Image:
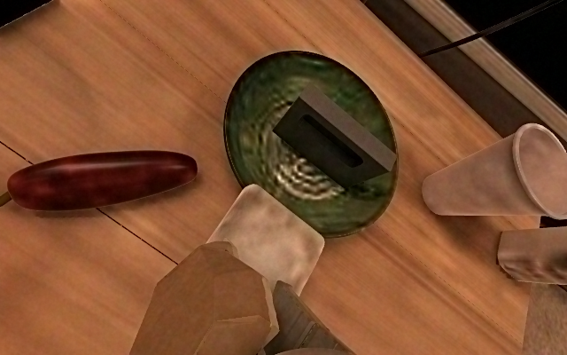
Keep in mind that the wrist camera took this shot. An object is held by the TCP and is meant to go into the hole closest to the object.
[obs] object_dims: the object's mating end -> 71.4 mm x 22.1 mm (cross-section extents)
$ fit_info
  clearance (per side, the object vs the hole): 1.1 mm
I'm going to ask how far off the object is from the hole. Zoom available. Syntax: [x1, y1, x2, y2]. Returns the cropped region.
[190, 20, 470, 300]
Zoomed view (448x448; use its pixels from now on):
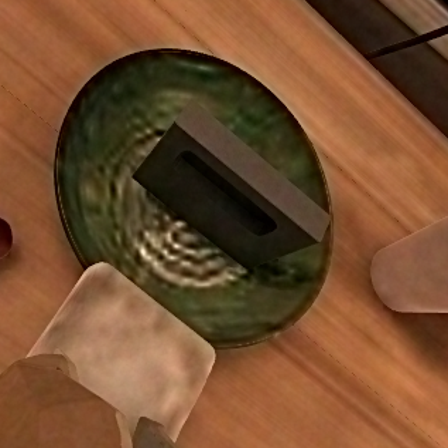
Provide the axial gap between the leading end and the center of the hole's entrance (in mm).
91.2 mm
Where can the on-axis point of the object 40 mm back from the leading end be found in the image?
[109, 385]
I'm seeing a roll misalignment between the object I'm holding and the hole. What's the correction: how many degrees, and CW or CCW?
5° CCW
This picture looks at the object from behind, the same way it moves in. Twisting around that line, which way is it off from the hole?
Clockwise.
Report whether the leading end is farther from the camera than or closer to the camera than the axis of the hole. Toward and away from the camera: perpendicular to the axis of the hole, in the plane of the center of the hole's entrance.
Closer
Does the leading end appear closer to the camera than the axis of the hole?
Yes
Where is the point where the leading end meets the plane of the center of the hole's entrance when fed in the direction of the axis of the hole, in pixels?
[239, 169]
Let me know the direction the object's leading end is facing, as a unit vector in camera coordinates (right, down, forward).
[0.50, -0.76, 0.40]
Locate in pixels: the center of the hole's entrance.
[224, 195]
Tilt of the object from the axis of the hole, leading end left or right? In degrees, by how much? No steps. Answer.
0 degrees
